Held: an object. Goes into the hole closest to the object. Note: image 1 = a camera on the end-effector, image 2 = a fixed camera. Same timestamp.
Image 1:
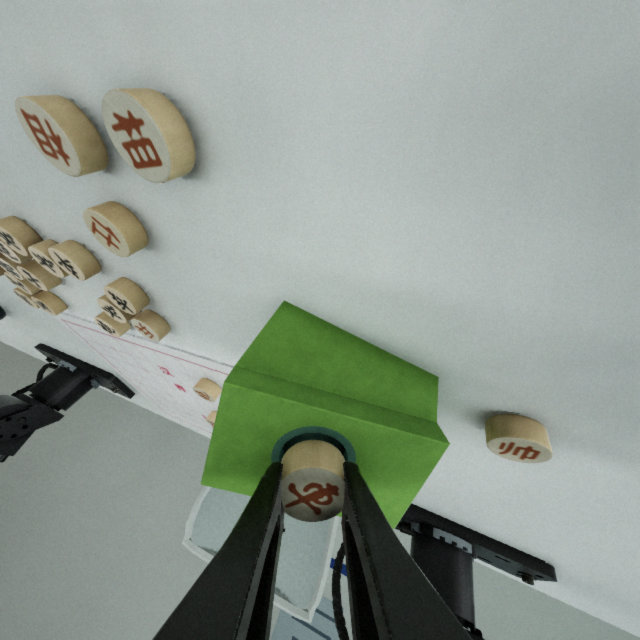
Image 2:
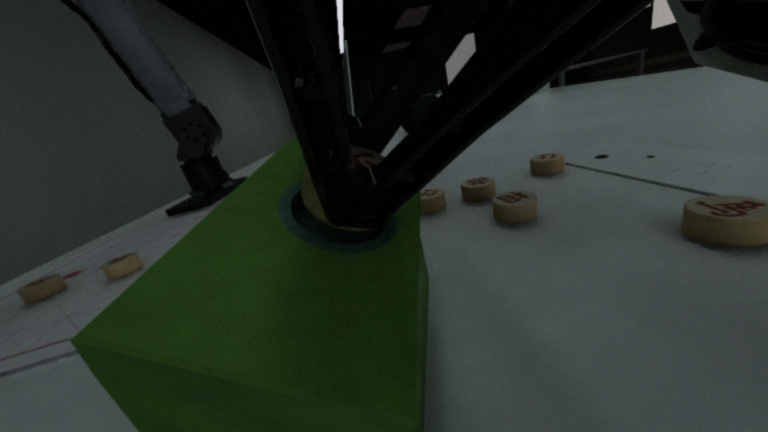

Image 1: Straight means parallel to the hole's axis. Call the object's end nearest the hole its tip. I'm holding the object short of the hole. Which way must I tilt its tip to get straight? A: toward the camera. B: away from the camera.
A
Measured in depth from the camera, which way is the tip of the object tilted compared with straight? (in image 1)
Away from the camera
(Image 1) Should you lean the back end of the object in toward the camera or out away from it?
away
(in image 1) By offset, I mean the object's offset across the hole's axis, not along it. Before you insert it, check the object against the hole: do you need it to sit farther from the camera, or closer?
Farther
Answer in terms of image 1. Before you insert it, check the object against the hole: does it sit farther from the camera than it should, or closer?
Closer
